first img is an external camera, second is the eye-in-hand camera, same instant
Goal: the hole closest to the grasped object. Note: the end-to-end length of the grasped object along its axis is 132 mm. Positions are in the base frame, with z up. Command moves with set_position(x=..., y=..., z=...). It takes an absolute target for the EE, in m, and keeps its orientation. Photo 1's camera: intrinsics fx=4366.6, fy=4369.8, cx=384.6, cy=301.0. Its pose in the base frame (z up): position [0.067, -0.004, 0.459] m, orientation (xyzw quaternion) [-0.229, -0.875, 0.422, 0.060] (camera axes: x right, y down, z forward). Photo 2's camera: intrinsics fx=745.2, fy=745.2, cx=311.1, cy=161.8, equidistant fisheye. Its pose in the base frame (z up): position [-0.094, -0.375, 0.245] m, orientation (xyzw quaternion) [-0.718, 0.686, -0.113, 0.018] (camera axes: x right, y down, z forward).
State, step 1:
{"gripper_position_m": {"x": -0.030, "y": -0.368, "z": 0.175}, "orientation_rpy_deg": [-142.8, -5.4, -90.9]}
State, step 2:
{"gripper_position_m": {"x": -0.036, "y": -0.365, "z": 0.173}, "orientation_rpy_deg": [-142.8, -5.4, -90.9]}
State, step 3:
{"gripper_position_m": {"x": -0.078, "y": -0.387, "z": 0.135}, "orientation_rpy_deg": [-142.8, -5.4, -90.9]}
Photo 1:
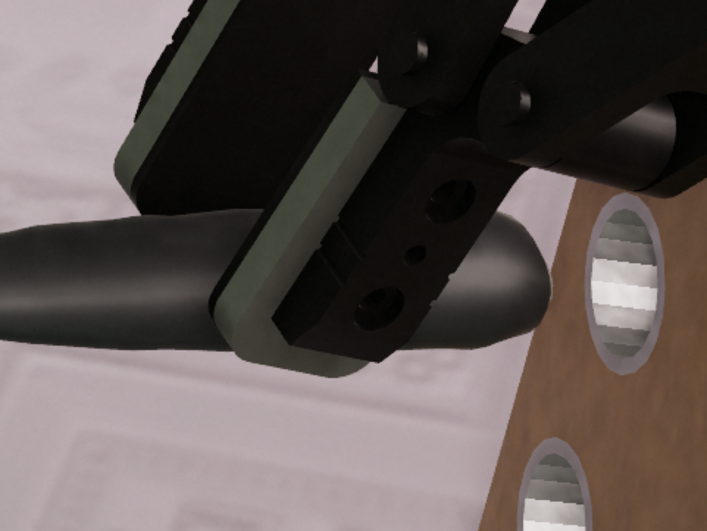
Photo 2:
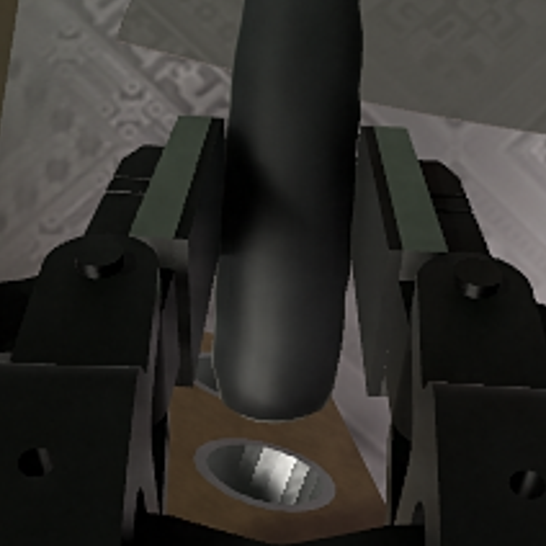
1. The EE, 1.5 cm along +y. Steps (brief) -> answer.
Now at {"x": -0.078, "y": -0.387, "z": 0.135}
Move by {"x": 0.000, "y": 0.015, "z": 0.000}
x: -0.078 + 0.000 = -0.078
y: -0.387 + 0.015 = -0.372
z: 0.135 + 0.000 = 0.135
Answer: set_position(x=-0.078, y=-0.372, z=0.135)

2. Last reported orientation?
[-142.8, -5.4, -90.9]
